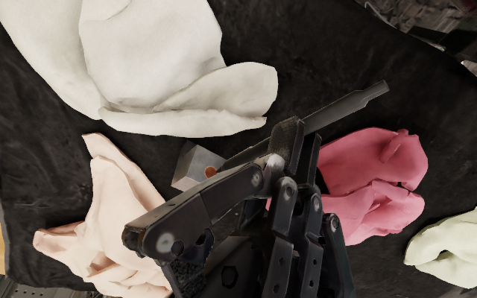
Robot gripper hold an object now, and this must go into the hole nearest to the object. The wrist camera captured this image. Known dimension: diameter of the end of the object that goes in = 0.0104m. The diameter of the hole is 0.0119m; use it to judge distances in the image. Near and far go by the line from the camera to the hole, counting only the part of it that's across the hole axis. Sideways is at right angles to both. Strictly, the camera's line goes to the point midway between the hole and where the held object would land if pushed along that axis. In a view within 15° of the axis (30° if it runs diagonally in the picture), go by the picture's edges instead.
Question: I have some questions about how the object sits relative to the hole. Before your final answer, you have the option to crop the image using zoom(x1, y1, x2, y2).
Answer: zoom(180, 120, 280, 220)
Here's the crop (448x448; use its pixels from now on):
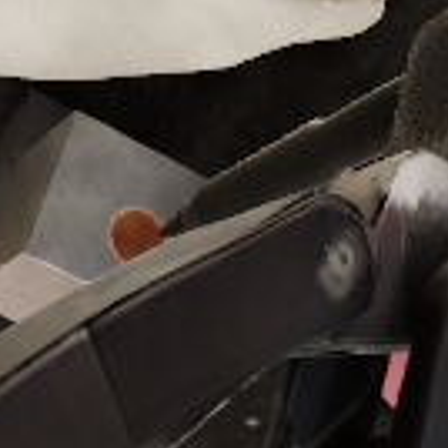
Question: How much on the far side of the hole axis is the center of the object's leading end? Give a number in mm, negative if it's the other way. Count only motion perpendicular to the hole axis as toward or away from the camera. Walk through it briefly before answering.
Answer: Leading end at [162, 234], hole at [137, 237]
Gap along the axis ≈ 8.4 mm
Pushed straight in, it lands at [143, 245]
Its miss has a component of 1.2 px farther from the camera
Scale that way ≈ 4.19 px/mm
Offset = 1.2 / 4.19 = 0.3 mm
Answer: 0.3
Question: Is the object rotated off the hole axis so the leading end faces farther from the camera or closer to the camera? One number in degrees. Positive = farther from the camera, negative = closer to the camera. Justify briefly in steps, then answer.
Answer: If it were straight, the object would be seen about 33° from end-on
It's seen about 40° from end-on
Its tail end leans 40 - 33 = 7° farther from the camera, so its leading end points closer to the camera
Answer: -7
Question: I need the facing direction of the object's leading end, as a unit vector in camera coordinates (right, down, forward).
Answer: [-0.63, 0.36, 0.68]
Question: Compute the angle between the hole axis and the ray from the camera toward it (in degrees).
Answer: 31
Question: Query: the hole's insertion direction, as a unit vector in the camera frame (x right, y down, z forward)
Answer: [-0.54, 0.34, 0.77]
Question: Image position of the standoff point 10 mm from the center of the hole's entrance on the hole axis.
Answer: [160, 224]
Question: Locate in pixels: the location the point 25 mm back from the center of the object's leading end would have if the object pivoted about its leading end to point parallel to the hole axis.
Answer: [227, 198]
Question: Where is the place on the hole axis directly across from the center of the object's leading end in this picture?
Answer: [156, 227]
